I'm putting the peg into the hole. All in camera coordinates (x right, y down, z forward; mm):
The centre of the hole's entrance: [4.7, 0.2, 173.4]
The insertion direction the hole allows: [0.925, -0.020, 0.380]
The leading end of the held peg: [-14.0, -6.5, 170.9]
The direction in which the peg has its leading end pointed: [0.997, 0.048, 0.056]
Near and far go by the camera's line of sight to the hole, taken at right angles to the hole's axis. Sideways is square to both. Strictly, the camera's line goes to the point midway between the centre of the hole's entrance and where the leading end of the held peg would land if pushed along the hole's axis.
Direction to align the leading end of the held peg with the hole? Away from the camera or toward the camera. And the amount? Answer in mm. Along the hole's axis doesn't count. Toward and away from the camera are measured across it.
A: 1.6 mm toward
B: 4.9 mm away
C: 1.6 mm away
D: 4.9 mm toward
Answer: D
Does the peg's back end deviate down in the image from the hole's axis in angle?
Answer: no
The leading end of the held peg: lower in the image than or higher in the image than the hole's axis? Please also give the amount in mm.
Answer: higher, 7.0 mm
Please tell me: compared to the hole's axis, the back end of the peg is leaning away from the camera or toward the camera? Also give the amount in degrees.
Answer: away, 19 degrees
